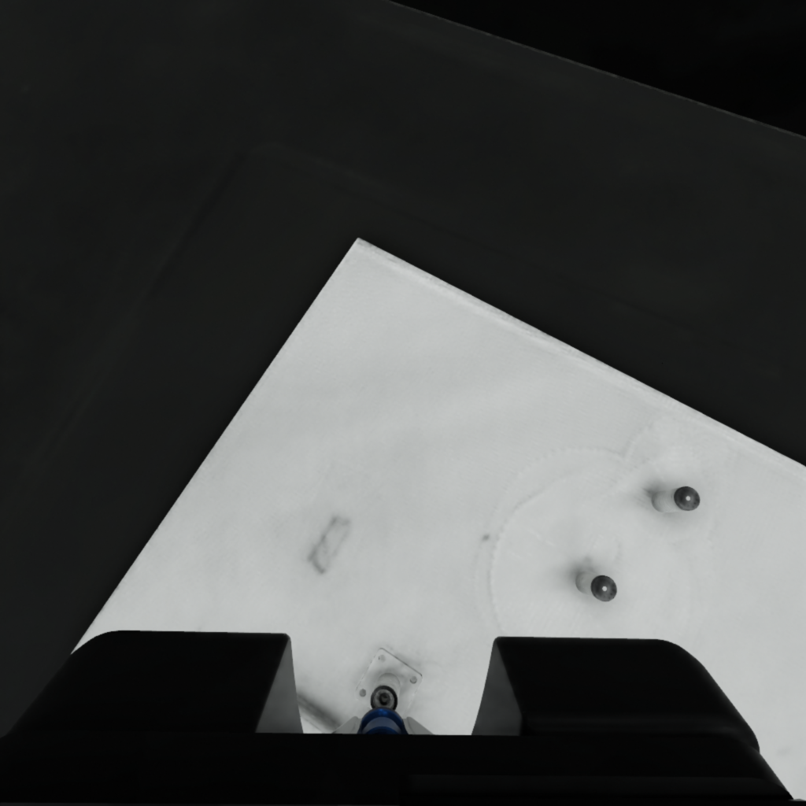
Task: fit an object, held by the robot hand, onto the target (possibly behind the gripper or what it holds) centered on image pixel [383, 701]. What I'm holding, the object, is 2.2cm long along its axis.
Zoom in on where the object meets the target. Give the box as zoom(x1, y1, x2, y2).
zoom(270, 660, 410, 800)
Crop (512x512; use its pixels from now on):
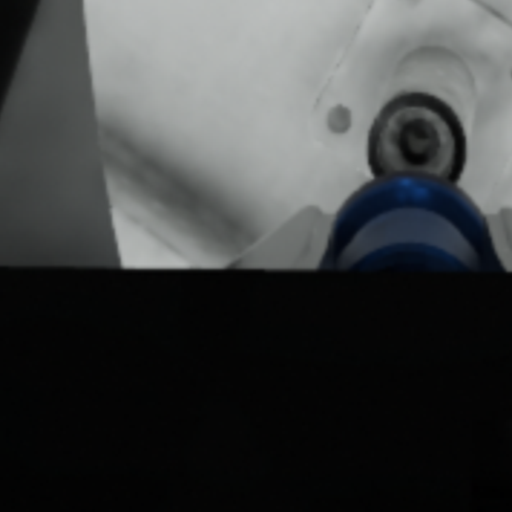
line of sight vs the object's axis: 18.7 deg
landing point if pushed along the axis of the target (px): (412, 251)
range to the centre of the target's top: 17.7 cm
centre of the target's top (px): (416, 150)
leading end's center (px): (408, 268)
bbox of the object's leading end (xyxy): [318, 167, 497, 372]
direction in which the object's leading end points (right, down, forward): [-0.04, 0.26, 0.97]

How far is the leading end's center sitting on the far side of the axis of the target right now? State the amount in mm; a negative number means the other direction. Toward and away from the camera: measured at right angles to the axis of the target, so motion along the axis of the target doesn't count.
7.2
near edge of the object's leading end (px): (433, 171)
